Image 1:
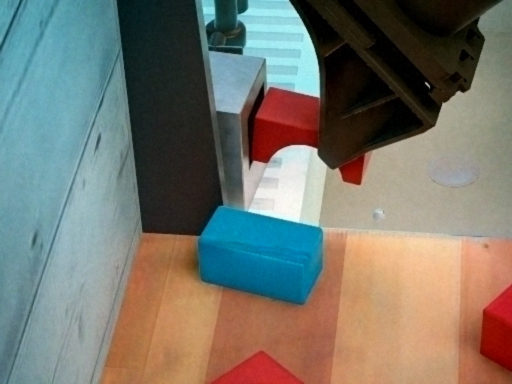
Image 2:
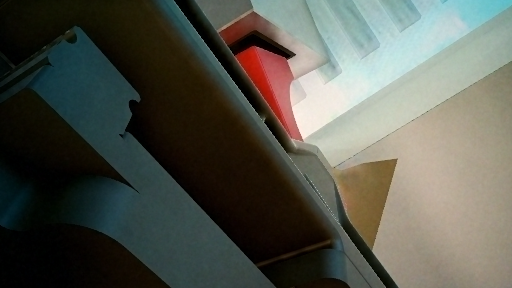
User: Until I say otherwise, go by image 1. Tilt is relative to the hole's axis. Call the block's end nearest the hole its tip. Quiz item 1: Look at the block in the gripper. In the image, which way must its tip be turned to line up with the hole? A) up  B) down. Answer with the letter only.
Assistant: B
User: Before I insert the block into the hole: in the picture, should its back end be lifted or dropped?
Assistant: Lifted
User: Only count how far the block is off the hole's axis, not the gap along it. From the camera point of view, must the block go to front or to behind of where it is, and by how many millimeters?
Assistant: To behind, 1.1 mm
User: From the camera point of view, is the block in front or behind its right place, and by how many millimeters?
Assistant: In front, 1.1 mm
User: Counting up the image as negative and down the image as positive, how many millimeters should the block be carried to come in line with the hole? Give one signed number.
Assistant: +1.7 mm
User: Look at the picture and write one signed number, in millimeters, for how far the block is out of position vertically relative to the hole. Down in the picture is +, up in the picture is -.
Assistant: -1.7 mm
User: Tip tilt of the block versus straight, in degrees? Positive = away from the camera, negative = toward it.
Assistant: -3°
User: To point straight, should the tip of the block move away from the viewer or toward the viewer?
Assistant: away
